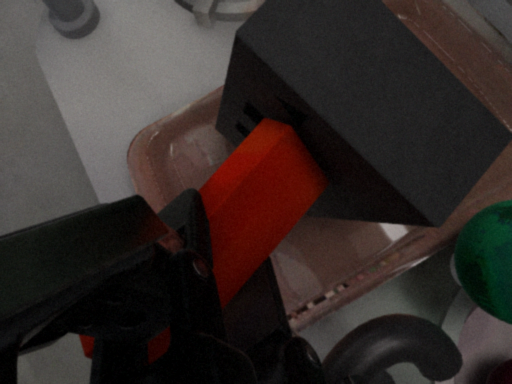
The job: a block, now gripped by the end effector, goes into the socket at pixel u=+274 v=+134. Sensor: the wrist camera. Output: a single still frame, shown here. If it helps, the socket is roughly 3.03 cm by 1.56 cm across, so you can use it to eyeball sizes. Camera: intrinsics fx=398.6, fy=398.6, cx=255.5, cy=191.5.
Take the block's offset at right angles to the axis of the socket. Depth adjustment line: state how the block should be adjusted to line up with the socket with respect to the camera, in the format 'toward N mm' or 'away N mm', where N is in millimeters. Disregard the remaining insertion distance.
away 15 mm
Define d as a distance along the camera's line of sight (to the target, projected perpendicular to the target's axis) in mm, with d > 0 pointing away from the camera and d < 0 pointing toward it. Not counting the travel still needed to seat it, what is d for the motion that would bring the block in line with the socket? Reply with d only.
15
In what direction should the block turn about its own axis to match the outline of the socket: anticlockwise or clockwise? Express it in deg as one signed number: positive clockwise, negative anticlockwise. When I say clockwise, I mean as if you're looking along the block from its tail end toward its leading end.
-33
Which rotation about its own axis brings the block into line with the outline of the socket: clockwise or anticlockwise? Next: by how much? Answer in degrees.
33° anticlockwise
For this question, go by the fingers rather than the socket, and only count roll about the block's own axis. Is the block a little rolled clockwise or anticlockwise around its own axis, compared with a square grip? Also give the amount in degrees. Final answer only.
11° clockwise
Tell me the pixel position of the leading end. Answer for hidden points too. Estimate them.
(299, 150)
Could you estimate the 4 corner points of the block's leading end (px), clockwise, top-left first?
(264, 115), (291, 124), (332, 182), (305, 170)
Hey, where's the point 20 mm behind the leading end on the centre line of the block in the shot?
(259, 194)
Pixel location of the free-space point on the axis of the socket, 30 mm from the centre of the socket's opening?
(219, 193)
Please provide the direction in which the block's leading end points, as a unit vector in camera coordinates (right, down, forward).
[0.65, -0.74, 0.13]
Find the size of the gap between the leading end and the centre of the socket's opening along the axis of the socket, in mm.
2
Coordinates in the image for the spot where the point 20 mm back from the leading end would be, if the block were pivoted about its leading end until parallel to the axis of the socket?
(259, 194)
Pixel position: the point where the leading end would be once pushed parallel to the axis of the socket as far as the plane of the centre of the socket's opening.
(303, 145)
